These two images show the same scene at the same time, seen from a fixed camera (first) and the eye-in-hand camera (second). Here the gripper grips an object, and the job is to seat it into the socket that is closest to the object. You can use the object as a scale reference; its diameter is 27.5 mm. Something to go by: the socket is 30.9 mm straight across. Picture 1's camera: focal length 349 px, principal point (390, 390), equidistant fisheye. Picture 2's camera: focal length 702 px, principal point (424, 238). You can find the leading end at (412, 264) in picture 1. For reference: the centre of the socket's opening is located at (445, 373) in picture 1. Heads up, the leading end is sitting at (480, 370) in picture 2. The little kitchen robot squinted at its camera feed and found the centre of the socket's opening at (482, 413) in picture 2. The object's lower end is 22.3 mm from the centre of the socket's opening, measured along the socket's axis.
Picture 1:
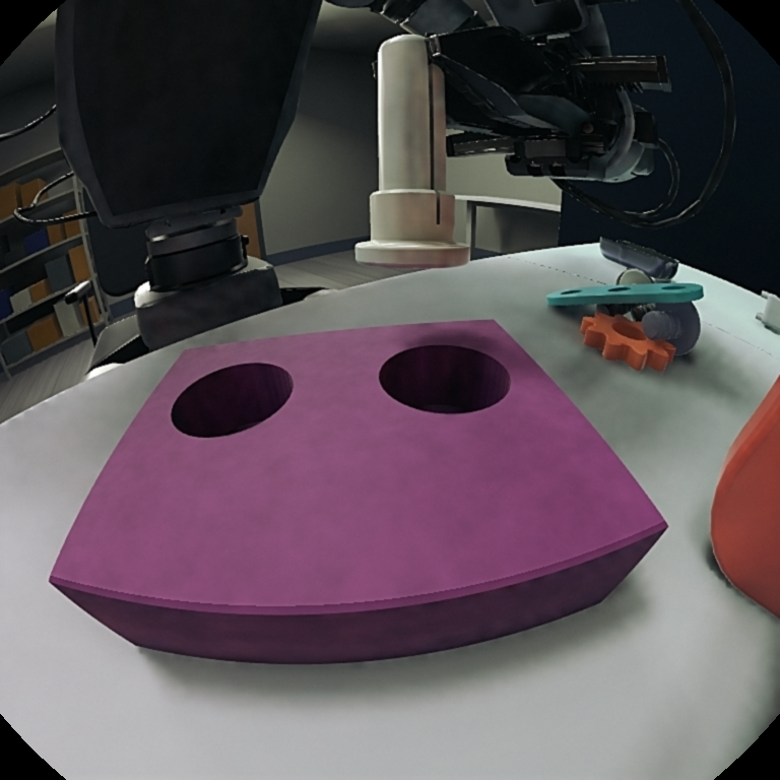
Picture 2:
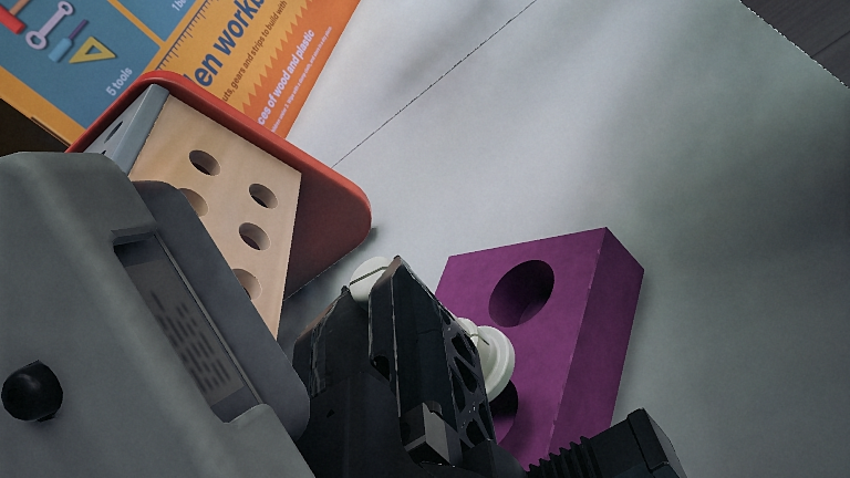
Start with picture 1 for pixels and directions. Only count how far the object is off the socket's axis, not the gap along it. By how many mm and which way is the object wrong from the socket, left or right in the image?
8.2 mm left

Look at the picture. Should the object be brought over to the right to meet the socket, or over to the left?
right

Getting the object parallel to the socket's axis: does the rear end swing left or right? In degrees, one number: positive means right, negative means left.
-1

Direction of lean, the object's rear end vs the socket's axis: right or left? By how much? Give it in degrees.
Right, 1 degree

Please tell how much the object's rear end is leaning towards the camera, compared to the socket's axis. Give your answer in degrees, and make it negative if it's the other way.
-6

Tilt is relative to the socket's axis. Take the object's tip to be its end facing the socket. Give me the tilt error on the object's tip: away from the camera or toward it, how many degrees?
Toward the camera, 6°

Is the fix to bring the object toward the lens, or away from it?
Toward the lens, 14.2 mm.
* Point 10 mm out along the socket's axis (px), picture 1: (447, 334)
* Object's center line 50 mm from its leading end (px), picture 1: (410, 72)
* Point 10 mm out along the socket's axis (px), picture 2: (464, 400)
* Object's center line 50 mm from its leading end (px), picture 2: (385, 291)
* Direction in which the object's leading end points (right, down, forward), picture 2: [0.59, 0.56, 0.58]
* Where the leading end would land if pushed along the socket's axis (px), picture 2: (520, 402)
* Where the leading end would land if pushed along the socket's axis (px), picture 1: (413, 346)
